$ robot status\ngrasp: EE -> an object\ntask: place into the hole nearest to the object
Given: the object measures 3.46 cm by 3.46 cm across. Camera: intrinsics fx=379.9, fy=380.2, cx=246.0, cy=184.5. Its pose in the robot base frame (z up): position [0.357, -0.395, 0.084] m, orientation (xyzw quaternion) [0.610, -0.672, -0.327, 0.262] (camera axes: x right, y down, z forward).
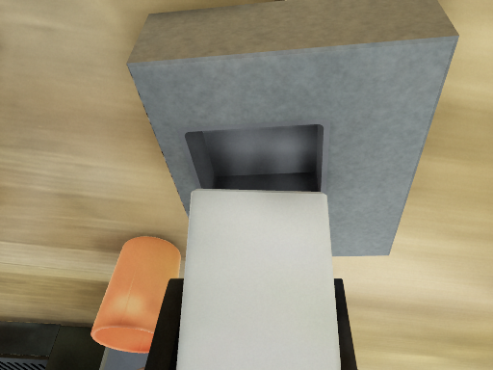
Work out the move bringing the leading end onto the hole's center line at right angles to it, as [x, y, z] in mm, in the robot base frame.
[-2.3, -0.2, 0.0]
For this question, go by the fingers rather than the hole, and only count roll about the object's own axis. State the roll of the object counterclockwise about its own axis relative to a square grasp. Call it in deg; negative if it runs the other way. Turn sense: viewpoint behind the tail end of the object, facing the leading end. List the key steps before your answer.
Across its leading end, its midline runs from (196, 211) to (314, 214)
Square in the fingers, that would run from (198, 214) to (315, 211)
So it's rolled about 8° clockwise
=> -8
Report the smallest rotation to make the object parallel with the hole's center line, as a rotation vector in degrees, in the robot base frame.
[0, 16, 0]
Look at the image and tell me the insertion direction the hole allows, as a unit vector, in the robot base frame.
[0.00, 0.00, -1.00]
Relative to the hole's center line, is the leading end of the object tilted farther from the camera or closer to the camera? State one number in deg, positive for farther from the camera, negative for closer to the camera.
-16
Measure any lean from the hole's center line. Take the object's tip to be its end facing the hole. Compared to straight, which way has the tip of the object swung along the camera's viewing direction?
Toward the camera
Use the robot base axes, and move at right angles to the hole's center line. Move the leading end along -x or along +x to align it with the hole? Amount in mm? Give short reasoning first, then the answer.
Move right ≈ 0.4 mm, along [-0.12, -0.99, 0.00]
Move farther from the camera ≈ 2.3 mm, along [-0.99, 0.12, 0.00]
x: 0.4 × -0.12 + 2.3 × -0.99 = -2.3 mm
=> 2.3 mm -x
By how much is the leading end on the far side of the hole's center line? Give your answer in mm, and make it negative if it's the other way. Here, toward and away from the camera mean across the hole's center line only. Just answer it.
-2.3
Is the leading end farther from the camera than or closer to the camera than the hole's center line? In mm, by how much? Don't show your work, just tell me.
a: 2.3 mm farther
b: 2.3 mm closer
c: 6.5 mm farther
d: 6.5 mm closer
b
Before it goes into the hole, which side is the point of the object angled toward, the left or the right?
It's angled toward the left.
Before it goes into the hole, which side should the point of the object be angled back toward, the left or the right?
It should be angled back toward the right.
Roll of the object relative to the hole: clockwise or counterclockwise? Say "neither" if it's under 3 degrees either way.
clockwise
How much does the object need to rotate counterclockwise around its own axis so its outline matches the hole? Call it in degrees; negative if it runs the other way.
9
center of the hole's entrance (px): (258, 175)
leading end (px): (255, 212)
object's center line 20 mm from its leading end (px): (255, 282)
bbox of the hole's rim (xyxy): [183, 123, 323, 214]
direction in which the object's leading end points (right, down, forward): [0.01, -0.91, 0.42]
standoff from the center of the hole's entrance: 16.8 mm
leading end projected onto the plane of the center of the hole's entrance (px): (257, 170)
